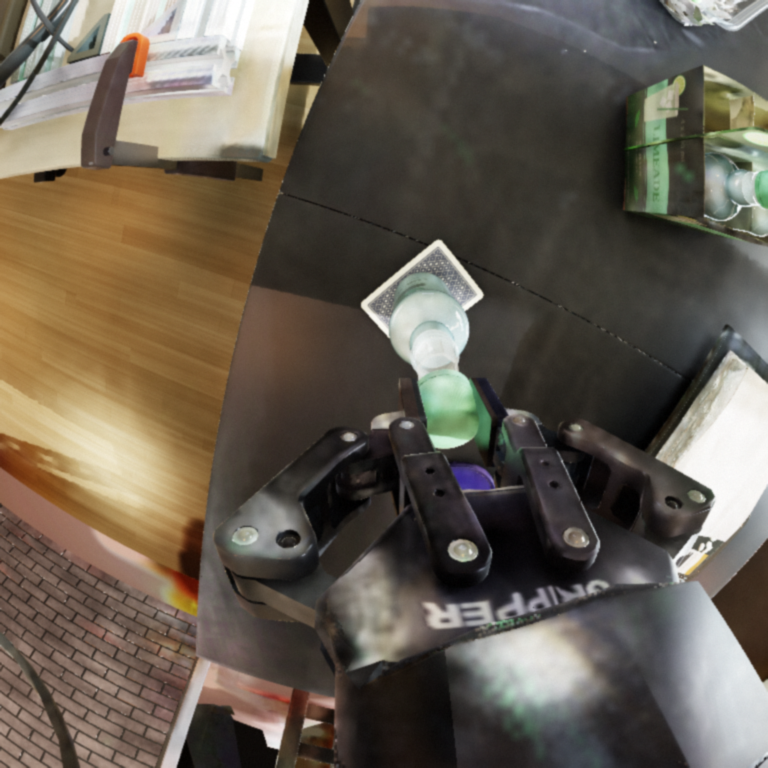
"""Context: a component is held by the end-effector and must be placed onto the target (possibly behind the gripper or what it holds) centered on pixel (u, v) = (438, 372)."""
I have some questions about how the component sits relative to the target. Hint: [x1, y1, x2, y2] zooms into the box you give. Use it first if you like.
[360, 310, 500, 450]
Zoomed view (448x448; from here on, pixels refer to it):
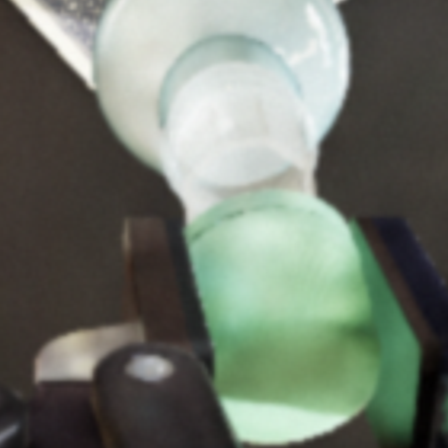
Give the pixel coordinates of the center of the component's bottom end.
(262, 257)
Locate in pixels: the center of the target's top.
(250, 200)
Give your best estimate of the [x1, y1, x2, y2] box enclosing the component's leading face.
[171, 188, 351, 320]
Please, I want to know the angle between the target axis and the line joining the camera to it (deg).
24°
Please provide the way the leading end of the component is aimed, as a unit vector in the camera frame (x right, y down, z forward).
[-0.03, -0.68, 0.73]
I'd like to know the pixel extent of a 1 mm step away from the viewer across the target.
6.3
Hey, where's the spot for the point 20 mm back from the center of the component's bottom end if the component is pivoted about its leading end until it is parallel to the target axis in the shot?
(276, 329)
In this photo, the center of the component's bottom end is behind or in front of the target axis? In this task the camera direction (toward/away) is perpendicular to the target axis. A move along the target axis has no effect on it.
Behind
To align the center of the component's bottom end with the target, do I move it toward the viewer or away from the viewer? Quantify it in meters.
Toward, 0.0019 m
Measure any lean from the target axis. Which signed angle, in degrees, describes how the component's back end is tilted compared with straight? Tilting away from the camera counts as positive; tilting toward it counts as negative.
+19°
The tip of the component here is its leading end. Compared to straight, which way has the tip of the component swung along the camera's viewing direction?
Toward the camera
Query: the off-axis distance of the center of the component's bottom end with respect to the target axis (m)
0.0019 m
